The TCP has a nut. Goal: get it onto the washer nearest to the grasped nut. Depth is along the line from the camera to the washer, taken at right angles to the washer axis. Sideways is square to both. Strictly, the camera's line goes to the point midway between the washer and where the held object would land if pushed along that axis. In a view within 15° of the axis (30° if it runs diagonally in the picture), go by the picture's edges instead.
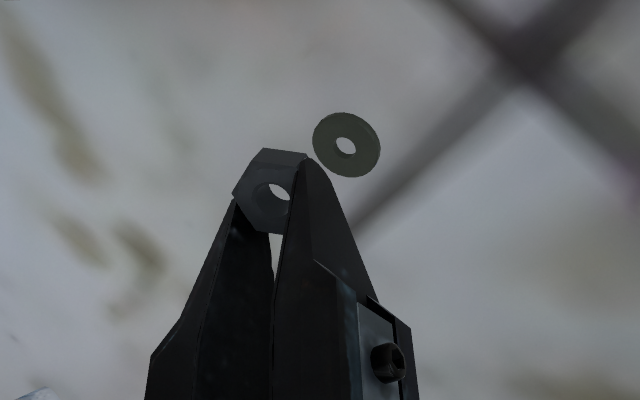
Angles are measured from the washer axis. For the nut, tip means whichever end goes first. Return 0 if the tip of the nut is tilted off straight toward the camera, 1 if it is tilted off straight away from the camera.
1
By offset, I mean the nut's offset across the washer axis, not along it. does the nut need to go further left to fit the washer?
no
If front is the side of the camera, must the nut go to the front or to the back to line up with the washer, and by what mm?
To the back, 0.9 mm.
